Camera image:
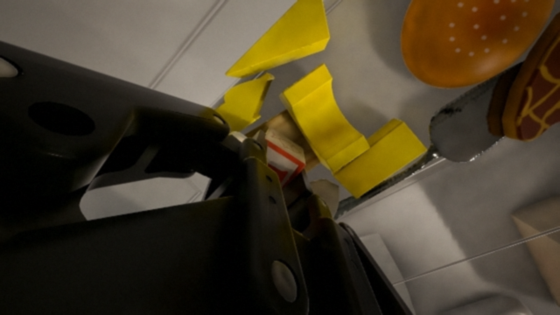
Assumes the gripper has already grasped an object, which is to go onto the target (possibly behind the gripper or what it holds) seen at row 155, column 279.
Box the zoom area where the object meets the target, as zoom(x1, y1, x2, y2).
zoom(170, 30, 360, 220)
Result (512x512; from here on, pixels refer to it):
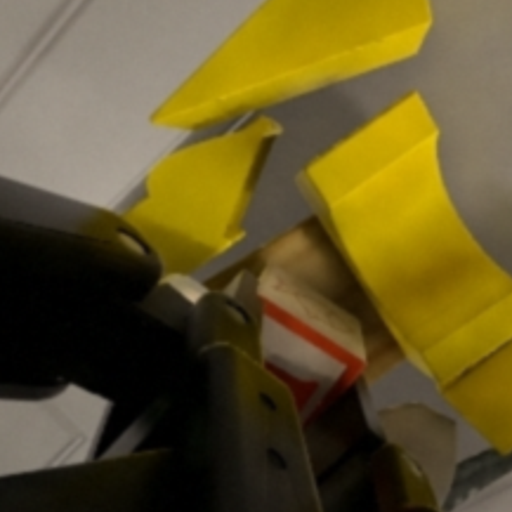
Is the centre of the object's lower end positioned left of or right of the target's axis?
Left
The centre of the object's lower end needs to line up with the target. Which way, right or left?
Right
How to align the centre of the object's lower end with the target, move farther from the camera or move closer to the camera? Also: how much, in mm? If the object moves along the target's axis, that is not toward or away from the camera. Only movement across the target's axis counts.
Farther, 1.9 mm
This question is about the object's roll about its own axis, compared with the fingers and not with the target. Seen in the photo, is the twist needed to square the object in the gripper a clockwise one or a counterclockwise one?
It's a clockwise twist.
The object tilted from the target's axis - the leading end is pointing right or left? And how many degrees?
Left, 3.7 degrees
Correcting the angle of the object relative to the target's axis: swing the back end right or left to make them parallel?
Left
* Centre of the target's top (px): (295, 338)
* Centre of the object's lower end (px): (286, 332)
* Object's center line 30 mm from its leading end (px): (277, 376)
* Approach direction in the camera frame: [0.12, -0.36, 0.93]
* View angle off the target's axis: 21.4 degrees
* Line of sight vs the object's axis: 20.4 degrees
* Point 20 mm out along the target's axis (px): (285, 364)
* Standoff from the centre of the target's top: 3.0 mm
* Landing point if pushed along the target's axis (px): (288, 328)
